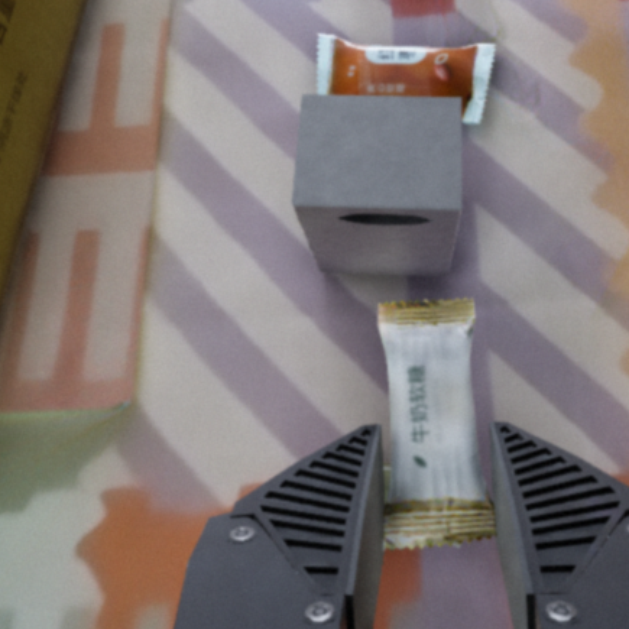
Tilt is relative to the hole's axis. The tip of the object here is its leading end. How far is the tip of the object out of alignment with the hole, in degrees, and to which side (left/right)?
5 degrees, left
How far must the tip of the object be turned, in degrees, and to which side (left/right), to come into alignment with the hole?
5 degrees, right
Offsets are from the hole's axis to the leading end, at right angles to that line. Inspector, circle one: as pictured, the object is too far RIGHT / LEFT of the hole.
Right
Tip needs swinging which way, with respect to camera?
Toward the camera.
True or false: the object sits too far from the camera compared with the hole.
True
